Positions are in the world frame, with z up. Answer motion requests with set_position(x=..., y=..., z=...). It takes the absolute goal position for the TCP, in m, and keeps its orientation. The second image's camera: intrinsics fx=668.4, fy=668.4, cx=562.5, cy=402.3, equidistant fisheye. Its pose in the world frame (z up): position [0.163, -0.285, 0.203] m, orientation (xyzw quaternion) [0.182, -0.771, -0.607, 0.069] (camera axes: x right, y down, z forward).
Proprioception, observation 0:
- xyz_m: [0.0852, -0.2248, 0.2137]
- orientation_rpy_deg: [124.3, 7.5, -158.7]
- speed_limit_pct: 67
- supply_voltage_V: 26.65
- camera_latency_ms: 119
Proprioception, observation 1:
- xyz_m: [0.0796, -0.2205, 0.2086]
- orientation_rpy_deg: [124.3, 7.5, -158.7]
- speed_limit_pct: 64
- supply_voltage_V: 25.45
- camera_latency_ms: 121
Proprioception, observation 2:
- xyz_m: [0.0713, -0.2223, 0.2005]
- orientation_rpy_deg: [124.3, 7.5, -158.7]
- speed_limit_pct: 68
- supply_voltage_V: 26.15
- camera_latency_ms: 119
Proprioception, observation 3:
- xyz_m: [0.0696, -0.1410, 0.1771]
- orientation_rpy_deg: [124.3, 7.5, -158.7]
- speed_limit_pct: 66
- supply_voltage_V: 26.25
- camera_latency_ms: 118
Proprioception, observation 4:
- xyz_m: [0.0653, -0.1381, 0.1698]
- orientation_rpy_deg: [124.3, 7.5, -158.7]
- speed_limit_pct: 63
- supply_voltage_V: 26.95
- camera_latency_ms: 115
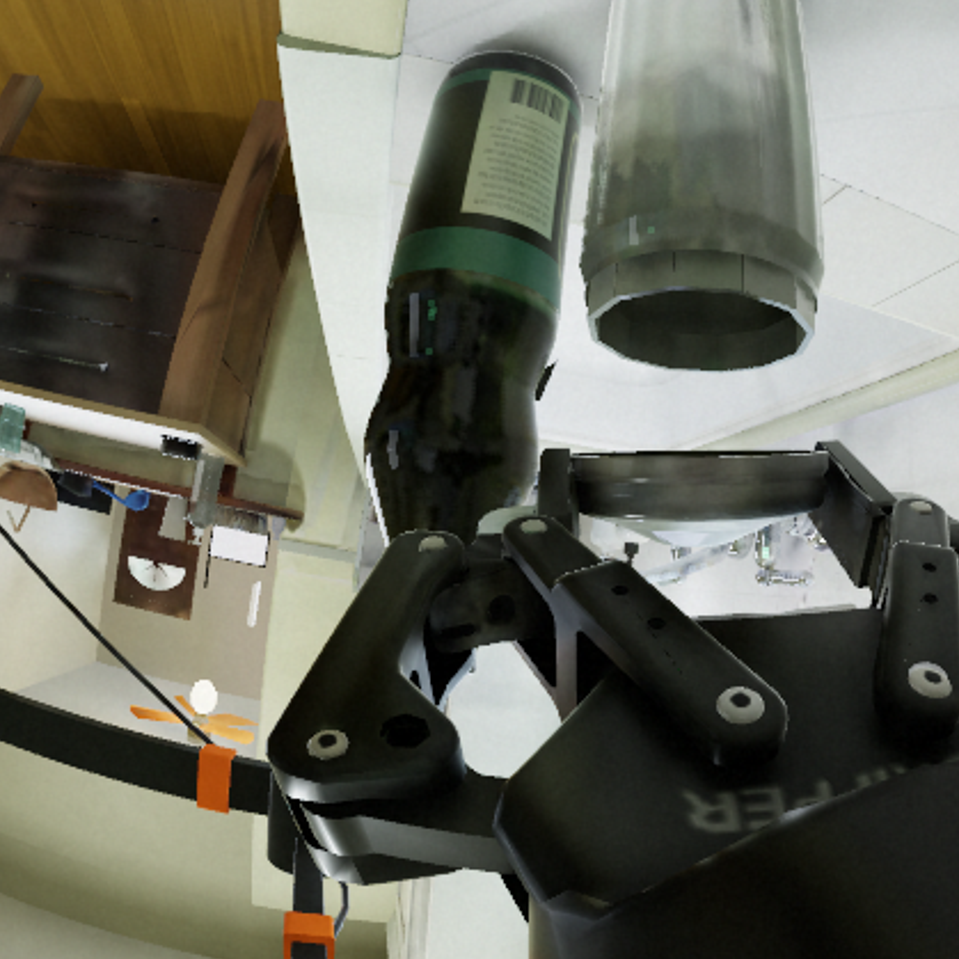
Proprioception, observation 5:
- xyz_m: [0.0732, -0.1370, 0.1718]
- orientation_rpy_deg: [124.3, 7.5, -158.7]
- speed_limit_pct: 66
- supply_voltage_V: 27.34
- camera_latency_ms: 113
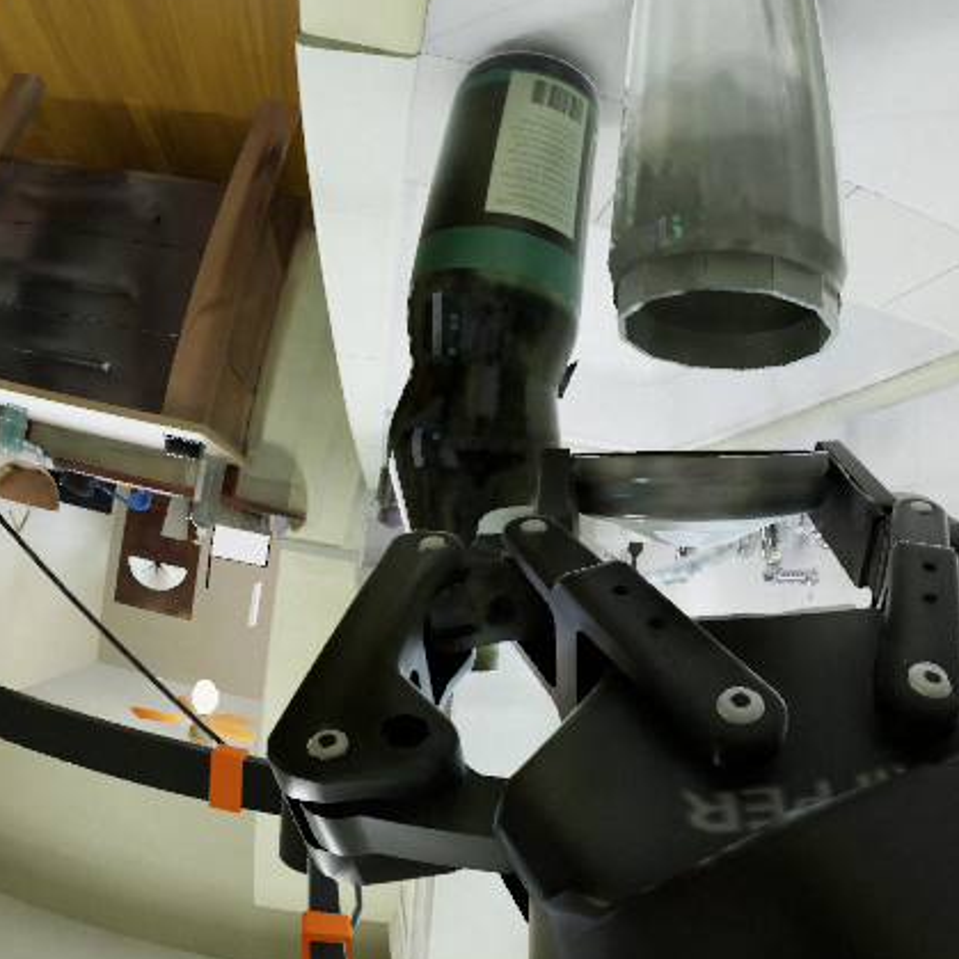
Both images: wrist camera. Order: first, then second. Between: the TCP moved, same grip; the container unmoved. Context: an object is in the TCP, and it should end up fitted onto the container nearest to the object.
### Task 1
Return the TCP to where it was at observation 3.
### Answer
set_position(x=0.0696, y=-0.1410, z=0.1771)

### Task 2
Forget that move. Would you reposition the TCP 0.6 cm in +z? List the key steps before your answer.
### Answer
Now at [0.0732, -0.1370, 0.1718]
Move by [0.0000, 0.0000, 0.0060]
x: 0.0732 + 0.0000 = 0.0732
y: -0.1370 + 0.0000 = -0.1370
z: 0.1718 + 0.0060 = 0.1778
Answer: set_position(x=0.0732, y=-0.1370, z=0.1778)
